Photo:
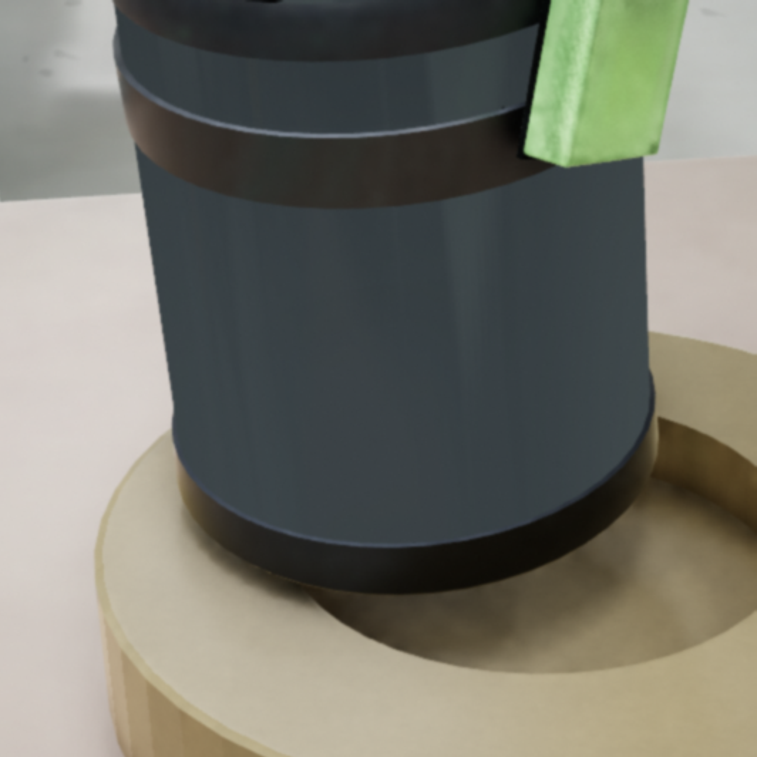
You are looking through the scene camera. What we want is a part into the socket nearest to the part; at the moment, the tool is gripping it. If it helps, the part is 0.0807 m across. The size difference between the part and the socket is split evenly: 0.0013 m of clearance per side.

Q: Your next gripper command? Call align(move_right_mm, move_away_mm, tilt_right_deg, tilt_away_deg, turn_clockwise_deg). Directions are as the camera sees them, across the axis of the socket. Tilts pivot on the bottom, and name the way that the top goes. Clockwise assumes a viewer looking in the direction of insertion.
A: align(19.8, -11.6, 3, 5, 0)
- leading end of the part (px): (415, 448)
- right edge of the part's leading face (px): (658, 436)
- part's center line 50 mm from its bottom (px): (392, 186)
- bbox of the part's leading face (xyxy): [178, 321, 658, 600]
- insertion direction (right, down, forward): [0.05, 0.86, 0.51]
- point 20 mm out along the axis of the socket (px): (536, 418)
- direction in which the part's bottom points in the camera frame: [0.10, 0.81, 0.57]
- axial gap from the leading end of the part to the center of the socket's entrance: 7.7 mm
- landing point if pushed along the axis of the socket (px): (416, 487)
